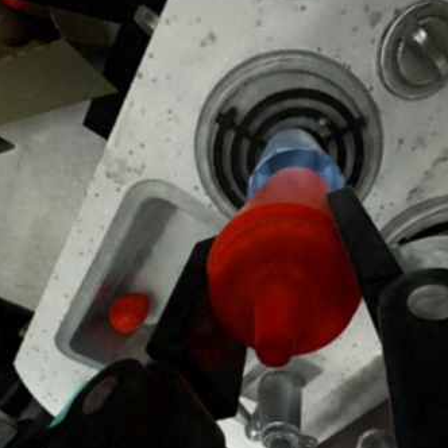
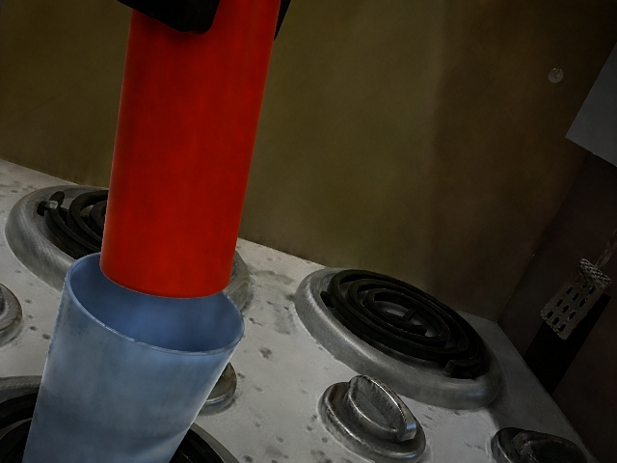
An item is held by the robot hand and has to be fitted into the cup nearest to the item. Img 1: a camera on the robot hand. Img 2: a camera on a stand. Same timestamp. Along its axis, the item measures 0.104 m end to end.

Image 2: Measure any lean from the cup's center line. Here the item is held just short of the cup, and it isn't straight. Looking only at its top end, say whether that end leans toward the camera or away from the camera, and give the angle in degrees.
Away from the camera, 6°
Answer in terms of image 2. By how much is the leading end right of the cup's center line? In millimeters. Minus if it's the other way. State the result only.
-1
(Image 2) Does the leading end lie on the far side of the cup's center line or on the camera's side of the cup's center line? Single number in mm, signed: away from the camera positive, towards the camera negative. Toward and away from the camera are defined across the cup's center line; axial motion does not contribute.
0
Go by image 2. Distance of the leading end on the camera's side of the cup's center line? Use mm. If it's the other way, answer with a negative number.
0
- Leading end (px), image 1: [295, 202]
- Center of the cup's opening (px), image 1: [296, 196]
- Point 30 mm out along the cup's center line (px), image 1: [299, 225]
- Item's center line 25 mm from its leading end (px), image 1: [293, 215]
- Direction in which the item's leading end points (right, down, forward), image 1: [0.09, -0.30, 0.95]
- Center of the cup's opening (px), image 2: [158, 299]
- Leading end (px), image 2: [165, 276]
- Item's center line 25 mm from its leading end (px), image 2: [179, 183]
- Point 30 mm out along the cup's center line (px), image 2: [196, 198]
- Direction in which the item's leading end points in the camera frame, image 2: [-0.19, 0.95, 0.24]
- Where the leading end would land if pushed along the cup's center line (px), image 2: [156, 299]
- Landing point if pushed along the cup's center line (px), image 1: [294, 196]
